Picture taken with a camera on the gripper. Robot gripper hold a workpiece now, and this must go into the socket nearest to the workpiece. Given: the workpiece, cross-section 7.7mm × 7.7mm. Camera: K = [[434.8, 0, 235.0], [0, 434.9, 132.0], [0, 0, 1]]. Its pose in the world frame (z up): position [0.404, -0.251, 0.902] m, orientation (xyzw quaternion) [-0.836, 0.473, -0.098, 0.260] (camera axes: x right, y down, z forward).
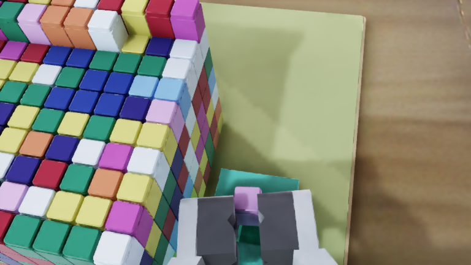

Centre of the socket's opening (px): [251, 230]
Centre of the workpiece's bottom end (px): [249, 213]
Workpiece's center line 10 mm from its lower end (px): [247, 200]
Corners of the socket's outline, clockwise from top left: [241, 216], [266, 220], [262, 246], [235, 241]
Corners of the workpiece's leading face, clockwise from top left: [237, 201], [262, 202], [261, 226], [235, 225]
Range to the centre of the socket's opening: 14.0 cm
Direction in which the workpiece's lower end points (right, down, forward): [0.08, 0.54, 0.84]
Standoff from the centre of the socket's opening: 7.0 mm
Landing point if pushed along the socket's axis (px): [250, 221]
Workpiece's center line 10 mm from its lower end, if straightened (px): [247, 200]
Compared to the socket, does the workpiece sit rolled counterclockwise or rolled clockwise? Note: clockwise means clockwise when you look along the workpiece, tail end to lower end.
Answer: Counterclockwise
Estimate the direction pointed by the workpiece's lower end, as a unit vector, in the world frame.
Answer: [-0.01, -0.01, -1.00]
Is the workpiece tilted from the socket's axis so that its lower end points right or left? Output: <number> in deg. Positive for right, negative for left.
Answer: 0
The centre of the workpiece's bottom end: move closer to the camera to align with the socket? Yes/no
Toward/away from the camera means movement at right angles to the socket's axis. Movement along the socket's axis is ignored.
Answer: Yes
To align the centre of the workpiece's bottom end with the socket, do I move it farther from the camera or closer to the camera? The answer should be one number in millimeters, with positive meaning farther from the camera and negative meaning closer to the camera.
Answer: -3.0
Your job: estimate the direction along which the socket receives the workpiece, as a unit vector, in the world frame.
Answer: [0.00, 0.00, -1.00]
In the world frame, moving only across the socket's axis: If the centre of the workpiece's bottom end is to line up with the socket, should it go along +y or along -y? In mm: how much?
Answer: 1.8 mm -y
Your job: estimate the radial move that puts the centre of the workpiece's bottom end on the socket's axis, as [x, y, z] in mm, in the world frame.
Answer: [-2.4, -1.8, 0.0]
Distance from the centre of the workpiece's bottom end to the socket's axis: 3.0 mm
